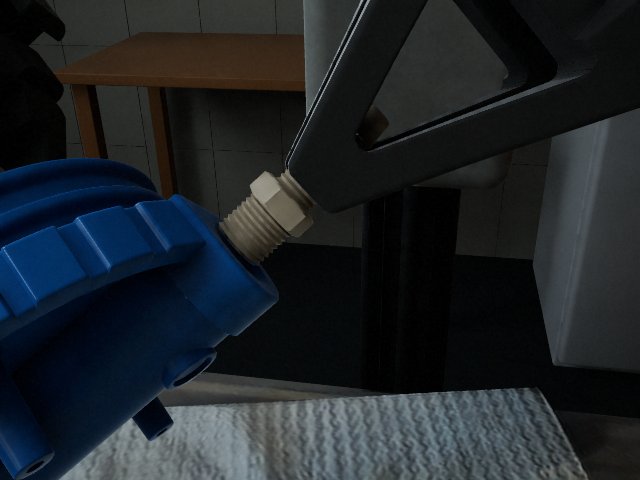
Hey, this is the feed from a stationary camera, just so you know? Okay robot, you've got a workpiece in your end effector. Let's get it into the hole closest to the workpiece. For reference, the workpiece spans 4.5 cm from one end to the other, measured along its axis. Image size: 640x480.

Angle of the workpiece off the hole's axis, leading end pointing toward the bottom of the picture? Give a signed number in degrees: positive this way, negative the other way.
2
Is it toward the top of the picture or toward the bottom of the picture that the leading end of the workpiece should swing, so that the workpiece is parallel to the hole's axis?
up
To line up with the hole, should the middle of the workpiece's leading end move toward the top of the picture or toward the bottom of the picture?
down
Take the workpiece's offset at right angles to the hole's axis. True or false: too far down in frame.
False
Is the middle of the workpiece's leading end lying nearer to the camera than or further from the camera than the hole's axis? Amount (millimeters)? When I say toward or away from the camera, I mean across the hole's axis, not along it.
nearer, 2.2 mm
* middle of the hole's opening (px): [241, 253]
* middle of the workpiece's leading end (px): [237, 245]
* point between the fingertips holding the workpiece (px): [304, 190]
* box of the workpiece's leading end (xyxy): [217, 224, 257, 267]
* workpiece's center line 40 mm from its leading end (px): [366, 127]
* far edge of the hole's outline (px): [245, 250]
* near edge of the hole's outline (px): [236, 257]
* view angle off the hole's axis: 81°
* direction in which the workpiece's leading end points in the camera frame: [-0.74, 0.67, 0.04]
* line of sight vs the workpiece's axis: 82°
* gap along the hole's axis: 0.8 mm
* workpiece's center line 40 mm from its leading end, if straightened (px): [370, 131]
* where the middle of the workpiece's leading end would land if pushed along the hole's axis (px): [234, 248]
